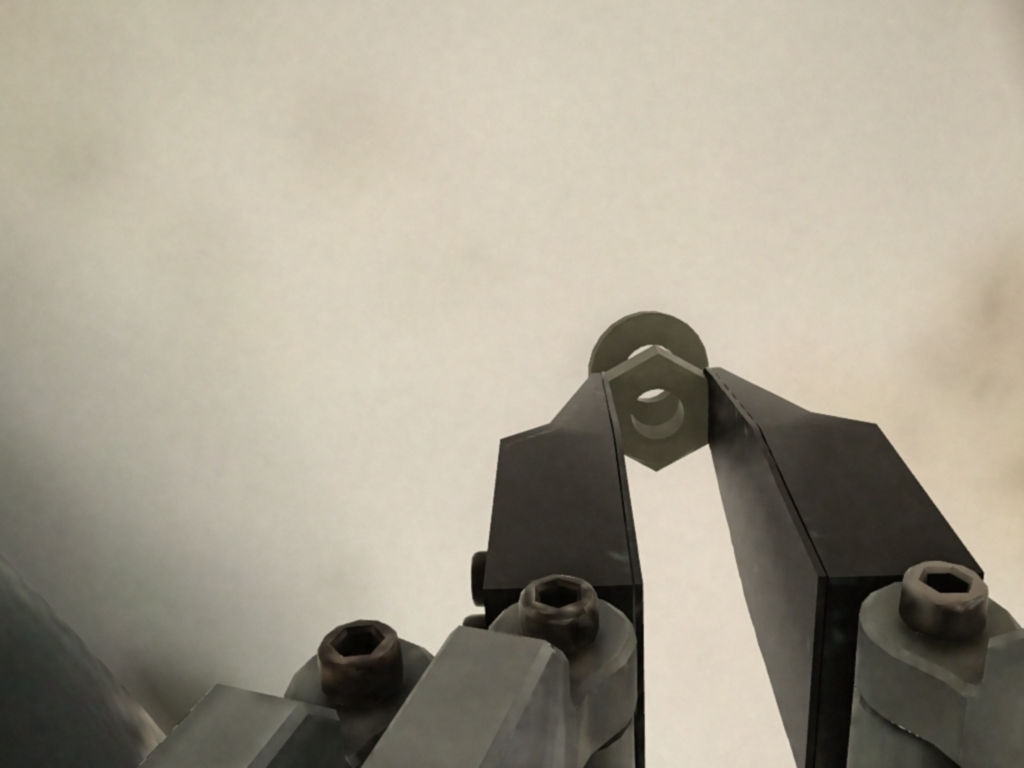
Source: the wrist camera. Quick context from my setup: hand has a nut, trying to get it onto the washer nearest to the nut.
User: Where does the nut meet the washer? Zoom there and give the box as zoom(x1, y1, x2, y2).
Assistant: zoom(470, 210, 780, 520)
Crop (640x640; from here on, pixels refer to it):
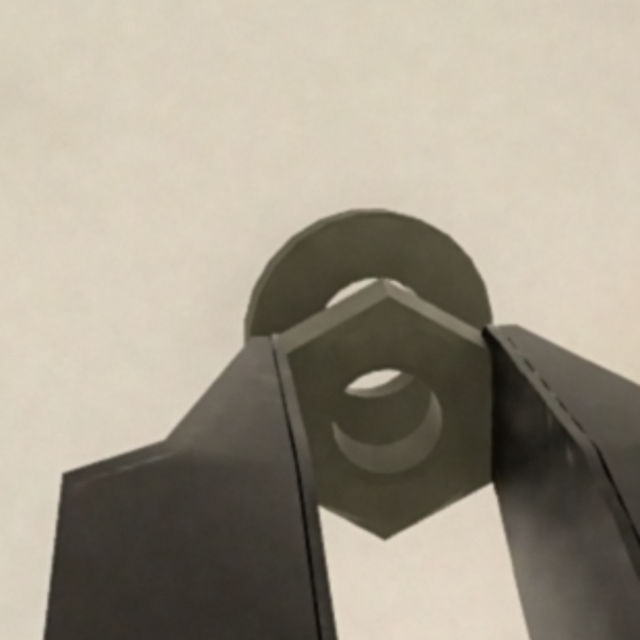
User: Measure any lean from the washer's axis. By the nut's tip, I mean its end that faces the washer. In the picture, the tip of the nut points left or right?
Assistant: right
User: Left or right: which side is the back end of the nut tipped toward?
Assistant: Left
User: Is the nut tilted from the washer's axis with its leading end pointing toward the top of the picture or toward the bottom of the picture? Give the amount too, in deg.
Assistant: 3.9 degrees up
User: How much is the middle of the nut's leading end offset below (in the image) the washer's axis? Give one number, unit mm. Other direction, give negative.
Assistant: +2.1
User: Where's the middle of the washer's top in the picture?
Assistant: (374, 338)
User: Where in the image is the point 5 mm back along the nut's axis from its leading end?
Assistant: (385, 417)
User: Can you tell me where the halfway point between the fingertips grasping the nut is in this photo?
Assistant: (379, 365)
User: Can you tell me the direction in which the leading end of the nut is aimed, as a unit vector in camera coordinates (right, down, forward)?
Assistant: [0.04, -0.28, 0.96]
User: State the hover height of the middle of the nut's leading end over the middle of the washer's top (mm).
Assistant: 7.6
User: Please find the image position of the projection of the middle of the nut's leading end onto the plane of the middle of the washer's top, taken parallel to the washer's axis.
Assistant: (345, 369)
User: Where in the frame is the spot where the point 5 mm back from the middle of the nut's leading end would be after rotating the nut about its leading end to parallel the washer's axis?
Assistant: (401, 411)
